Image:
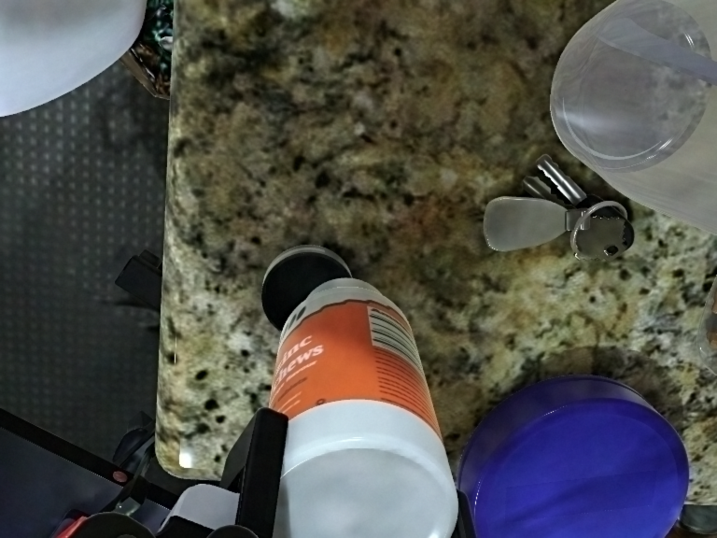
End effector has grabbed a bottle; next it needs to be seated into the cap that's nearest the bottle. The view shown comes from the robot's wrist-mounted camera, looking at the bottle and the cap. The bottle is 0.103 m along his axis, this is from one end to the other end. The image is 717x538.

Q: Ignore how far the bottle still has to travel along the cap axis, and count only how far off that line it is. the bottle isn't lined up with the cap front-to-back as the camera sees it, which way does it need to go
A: forward, toward the camera
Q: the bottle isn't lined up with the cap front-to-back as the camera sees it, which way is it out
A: back, away from the camera
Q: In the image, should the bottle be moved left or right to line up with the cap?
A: Left
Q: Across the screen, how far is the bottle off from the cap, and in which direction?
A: 13.8 mm to the right
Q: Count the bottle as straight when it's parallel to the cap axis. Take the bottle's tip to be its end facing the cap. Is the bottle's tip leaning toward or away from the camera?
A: It's leaning toward the camera.
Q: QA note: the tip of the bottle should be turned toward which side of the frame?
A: Left
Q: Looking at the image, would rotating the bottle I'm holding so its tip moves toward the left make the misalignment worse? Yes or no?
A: No
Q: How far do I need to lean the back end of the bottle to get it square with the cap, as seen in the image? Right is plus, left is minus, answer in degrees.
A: 4°
